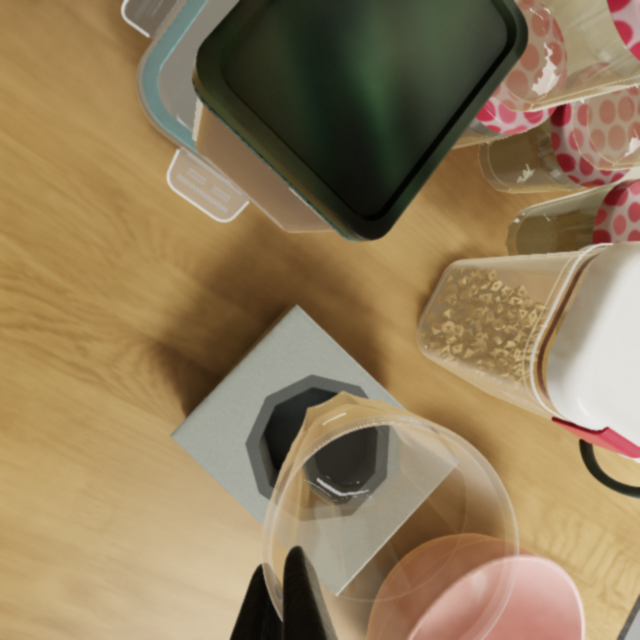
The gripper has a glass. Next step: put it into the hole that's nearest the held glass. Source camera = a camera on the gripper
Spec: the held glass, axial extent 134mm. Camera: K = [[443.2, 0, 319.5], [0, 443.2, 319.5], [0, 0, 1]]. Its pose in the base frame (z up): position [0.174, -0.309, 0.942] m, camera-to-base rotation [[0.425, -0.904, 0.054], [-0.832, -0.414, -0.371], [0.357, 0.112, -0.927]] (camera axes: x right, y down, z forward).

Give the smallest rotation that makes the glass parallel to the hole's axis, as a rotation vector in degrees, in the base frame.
[0, 0, 0]

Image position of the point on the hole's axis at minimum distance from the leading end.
(319, 449)

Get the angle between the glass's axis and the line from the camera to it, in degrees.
15

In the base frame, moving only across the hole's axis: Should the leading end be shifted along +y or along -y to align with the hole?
+y

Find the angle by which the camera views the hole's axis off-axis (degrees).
14

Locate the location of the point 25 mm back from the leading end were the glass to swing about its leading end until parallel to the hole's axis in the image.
(352, 457)

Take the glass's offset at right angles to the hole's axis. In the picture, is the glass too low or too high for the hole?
It's too high in the picture.

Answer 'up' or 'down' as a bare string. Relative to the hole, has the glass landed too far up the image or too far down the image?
up

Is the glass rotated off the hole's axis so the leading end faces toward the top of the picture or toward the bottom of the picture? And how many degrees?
0°

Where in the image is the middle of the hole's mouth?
(319, 448)

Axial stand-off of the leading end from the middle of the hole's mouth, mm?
Can't tell exactly from nearly end-on: roughly 0 to 6 mm. A look from the side would settle it.

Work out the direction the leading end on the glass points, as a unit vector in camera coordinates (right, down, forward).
[-0.04, 0.04, 1.00]

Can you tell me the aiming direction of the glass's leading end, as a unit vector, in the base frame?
[0.00, -0.35, -0.94]

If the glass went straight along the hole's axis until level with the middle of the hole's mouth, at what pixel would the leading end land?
(348, 446)

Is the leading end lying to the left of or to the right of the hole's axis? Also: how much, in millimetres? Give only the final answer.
18.1 mm right

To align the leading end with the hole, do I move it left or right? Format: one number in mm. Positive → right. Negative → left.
-18.1

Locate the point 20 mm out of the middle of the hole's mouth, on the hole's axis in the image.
(320, 456)

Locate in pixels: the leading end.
(348, 446)

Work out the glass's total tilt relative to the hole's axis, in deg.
0
